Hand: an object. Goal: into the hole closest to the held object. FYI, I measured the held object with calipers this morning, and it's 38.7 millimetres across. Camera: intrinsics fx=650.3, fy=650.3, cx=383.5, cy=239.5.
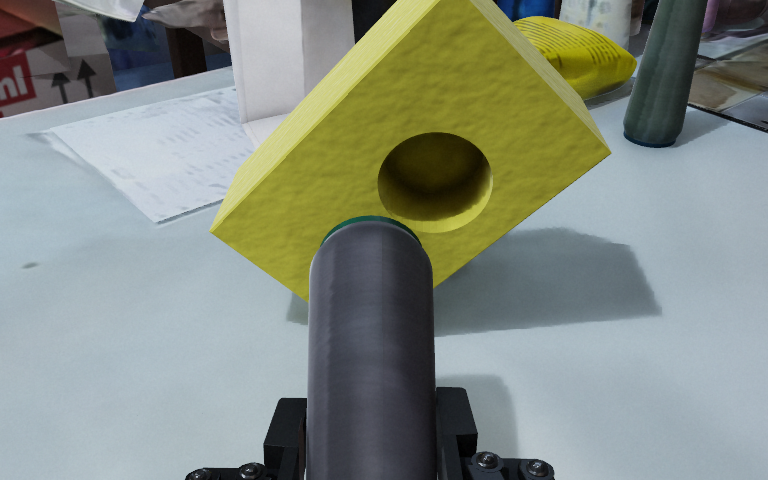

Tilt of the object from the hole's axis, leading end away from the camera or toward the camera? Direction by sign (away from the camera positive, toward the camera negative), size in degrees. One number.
-1
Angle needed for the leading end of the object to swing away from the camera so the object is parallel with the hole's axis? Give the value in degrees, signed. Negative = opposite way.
1
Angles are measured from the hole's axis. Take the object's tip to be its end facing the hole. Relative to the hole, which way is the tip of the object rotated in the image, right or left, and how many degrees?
Left, 3 degrees
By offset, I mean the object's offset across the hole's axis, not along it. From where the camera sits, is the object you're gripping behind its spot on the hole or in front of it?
Behind
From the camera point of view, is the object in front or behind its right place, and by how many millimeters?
Behind, 7.8 mm
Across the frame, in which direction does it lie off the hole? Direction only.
left
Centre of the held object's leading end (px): (371, 259)
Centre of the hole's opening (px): (434, 184)
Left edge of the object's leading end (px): (318, 260)
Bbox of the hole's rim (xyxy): [377, 132, 492, 232]
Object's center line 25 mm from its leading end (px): (371, 311)
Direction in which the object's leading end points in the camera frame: [-0.02, -0.58, 0.81]
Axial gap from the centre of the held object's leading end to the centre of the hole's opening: 36.0 mm
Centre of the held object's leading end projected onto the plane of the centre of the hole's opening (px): (376, 202)
